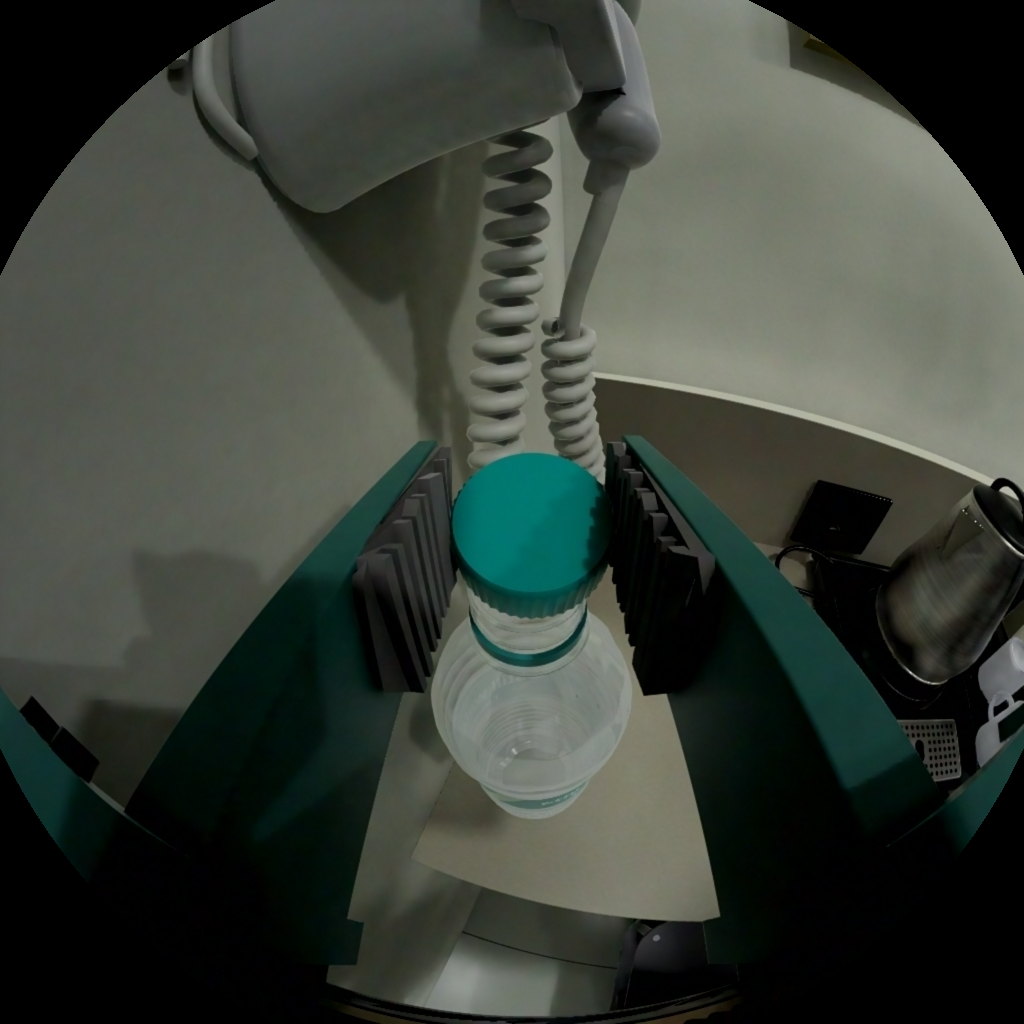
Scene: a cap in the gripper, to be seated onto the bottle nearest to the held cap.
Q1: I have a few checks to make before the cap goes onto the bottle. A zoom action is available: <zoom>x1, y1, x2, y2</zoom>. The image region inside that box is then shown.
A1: <zoom>410, 430, 640, 660</zoom>
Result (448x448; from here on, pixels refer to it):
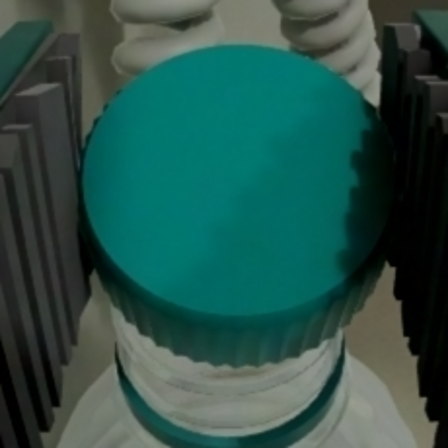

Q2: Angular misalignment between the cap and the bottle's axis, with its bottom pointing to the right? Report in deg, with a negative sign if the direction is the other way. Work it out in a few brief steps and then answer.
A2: Bottom at (239, 223)
10 mm back along its center line: (238, 176)
If it were straight, that would be at (237, 152)
The difference has a component of 0.6 px to the right
At about 10.4 px/mm, that's 0.6 / 10.4 = 0.1 mm
Its rear end leans asin(0.1 / 10) = 1° that way, so its bottom points to the left
So: -1

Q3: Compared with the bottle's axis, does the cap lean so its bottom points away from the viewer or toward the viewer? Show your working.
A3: If it were straight, the cap would be seen about 44° from end-on
It's seen about 26° from end-on
Its rear end leans 44 - 26 = 18° toward the viewer, so its bottom points away from the viewer
So: Away
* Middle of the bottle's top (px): (227, 290)
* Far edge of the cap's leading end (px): (233, 100)
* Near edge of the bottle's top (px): (230, 392)
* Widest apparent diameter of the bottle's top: 235 px
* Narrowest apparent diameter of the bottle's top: 183 px
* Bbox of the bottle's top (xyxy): [110, 206, 345, 391]
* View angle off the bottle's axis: 39 degrees
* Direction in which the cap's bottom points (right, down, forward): [0.05, 0.52, 0.85]
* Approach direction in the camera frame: [0.06, 0.75, 0.66]
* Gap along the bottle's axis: 11.9 mm
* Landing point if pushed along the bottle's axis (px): (241, 292)
